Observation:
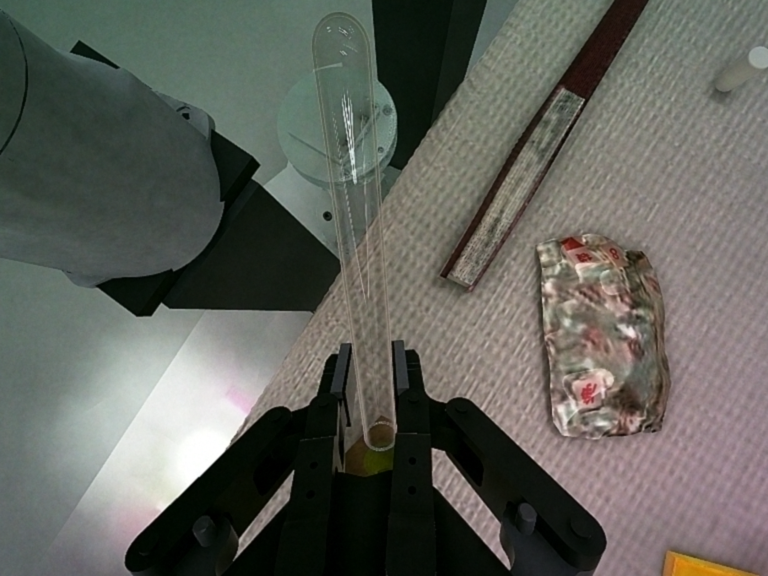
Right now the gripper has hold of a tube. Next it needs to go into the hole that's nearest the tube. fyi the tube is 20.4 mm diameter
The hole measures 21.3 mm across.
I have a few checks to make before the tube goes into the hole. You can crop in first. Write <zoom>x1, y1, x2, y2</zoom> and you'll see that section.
<zoom>280, 350, 500, 570</zoom>
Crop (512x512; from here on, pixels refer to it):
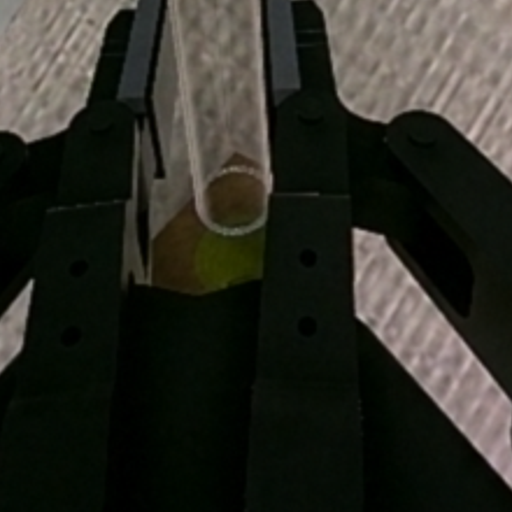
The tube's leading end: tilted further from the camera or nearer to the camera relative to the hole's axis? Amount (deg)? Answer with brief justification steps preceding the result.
Leading end at (235, 200)
50 mm back along its center line: (219, 50)
If it were straight, that would be at (217, 40)
The difference has a component of 9.8 px nearer to the camera
At about 2.64 px/mm, that's 9.8 / 2.64 = 3.7 mm
Its rear end leans asin(3.7 / 50) = 4° that way, so its leading end points further from the camera
Answer: Further, 4°
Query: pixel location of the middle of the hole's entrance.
(244, 255)
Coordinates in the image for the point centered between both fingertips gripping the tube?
(217, 31)
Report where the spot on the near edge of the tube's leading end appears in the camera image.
(238, 235)
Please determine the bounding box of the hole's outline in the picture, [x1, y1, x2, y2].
[204, 222, 283, 292]
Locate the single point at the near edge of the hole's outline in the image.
(248, 292)
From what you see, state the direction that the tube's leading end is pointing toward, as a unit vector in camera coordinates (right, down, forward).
[0.07, 0.89, 0.45]
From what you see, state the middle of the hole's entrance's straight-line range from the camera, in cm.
22.5 cm
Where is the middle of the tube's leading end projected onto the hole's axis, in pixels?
(238, 205)
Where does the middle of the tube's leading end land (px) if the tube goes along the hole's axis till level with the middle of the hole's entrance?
(240, 250)
